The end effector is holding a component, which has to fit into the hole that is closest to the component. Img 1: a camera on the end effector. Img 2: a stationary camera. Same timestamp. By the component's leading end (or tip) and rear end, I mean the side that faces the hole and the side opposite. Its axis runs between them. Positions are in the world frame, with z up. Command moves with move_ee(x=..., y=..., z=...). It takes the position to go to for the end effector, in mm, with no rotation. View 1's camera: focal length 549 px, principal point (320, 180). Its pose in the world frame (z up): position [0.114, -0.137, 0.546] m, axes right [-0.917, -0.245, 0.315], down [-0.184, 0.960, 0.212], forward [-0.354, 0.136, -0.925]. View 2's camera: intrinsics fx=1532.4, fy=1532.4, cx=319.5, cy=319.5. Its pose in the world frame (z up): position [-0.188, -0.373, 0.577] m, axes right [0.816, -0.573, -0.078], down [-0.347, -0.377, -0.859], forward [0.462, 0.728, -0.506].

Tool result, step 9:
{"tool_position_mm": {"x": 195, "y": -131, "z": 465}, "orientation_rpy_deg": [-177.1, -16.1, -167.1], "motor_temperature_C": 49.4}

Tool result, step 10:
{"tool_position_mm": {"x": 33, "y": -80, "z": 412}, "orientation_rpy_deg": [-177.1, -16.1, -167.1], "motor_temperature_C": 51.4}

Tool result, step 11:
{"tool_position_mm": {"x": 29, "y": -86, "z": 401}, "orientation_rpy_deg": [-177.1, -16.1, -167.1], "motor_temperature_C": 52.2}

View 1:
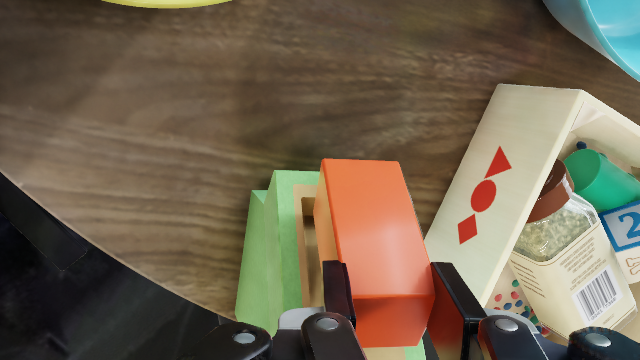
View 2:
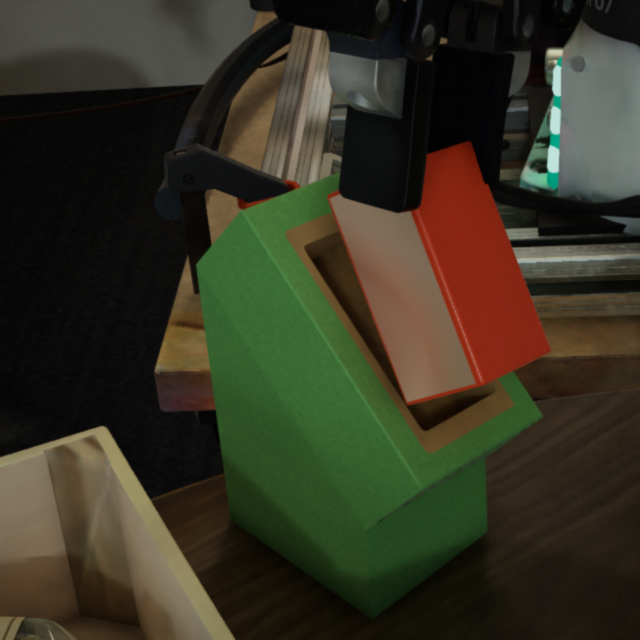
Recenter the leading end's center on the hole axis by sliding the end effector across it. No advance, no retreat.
move_ee(x=31, y=-90, z=397)
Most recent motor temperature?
52.2 C
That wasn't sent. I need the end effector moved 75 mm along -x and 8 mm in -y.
move_ee(x=-46, y=-94, z=401)
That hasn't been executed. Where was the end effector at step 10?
{"x": 33, "y": -80, "z": 412}
